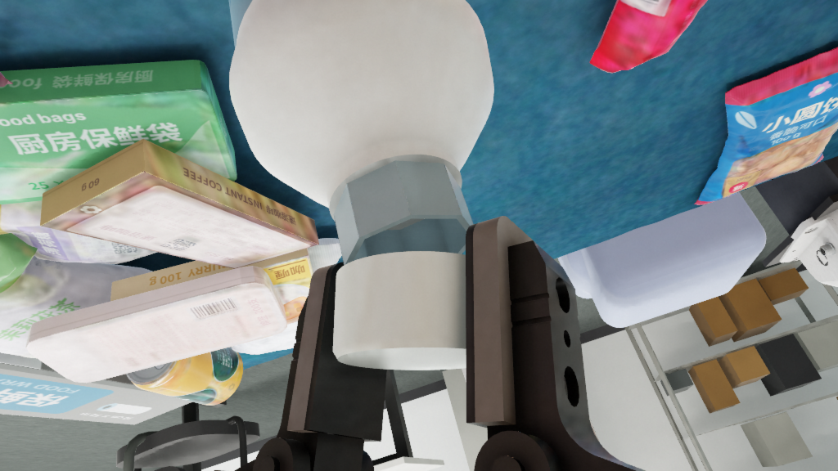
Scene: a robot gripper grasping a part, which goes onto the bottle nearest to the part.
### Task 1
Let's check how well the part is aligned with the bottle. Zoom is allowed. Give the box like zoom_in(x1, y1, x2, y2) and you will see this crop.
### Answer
zoom_in(280, 180, 550, 450)
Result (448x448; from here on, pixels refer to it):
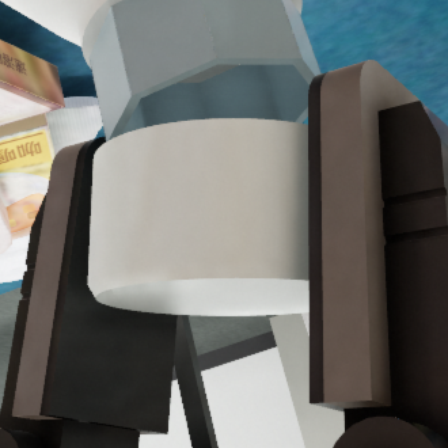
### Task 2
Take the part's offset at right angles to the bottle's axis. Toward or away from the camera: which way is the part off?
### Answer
Away from the camera
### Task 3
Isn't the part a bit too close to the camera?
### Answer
No
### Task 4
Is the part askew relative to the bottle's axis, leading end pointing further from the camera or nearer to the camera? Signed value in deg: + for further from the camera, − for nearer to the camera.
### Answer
-7
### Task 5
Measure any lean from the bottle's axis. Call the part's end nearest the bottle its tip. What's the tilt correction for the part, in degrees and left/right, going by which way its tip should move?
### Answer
15° left
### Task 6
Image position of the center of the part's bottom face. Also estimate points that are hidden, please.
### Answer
(231, 164)
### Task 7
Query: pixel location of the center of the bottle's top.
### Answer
(218, 117)
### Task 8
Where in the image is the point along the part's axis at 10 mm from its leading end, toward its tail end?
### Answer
(232, 239)
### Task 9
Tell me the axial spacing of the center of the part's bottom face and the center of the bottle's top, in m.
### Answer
0.007
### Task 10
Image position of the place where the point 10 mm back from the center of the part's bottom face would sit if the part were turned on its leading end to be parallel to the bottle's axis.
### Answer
(251, 234)
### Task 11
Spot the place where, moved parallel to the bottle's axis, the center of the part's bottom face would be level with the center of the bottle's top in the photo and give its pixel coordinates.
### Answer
(219, 120)
